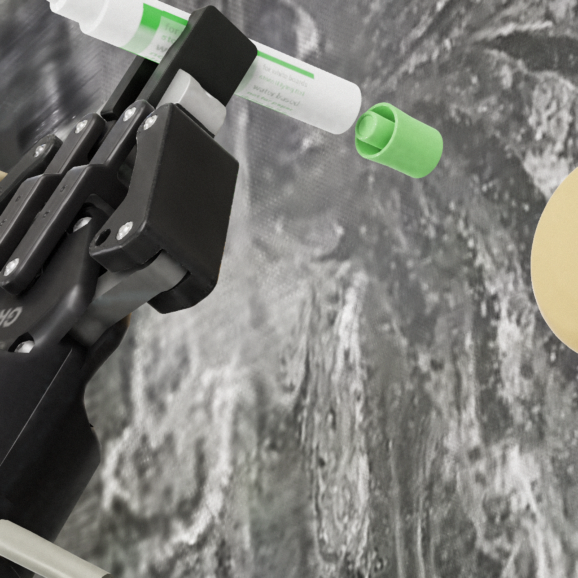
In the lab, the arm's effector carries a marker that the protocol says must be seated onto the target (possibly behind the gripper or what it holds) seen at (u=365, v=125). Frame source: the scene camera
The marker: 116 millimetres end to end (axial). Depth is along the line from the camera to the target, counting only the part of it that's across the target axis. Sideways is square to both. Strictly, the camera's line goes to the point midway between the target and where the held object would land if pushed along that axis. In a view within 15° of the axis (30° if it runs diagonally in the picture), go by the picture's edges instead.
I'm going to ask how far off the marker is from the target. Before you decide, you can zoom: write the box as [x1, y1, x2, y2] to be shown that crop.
[250, 30, 420, 200]
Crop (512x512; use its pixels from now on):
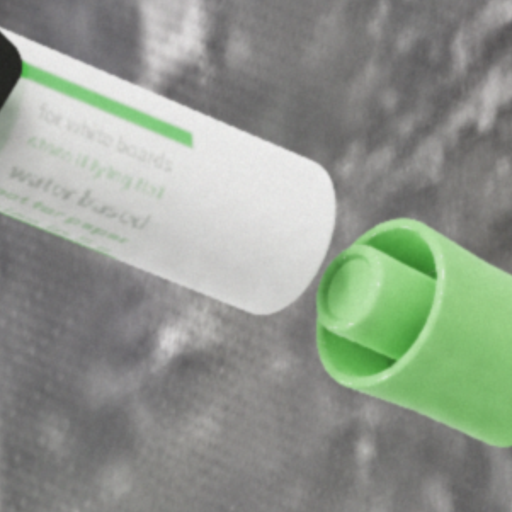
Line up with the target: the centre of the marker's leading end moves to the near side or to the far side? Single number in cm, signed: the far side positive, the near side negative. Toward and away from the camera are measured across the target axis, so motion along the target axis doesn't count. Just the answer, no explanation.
-0.67
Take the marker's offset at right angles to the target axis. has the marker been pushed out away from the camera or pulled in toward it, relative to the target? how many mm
pushed out away from the camera, 6.7 mm
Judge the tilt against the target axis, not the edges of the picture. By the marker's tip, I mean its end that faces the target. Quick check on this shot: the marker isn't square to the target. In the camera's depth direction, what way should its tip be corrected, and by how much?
Away from the camera, 6°
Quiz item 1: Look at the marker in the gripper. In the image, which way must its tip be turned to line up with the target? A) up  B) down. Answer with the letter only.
B
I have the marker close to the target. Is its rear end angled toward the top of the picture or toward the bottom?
Bottom
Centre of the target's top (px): [346, 287]
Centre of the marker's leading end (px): [288, 239]
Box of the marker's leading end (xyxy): [238, 162, 339, 317]
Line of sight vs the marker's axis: 58°
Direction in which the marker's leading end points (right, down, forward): [0.80, 0.27, 0.54]
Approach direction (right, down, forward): [0.73, 0.27, 0.63]
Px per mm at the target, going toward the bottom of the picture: 9.7
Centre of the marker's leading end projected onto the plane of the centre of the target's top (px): [317, 253]
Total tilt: 7°
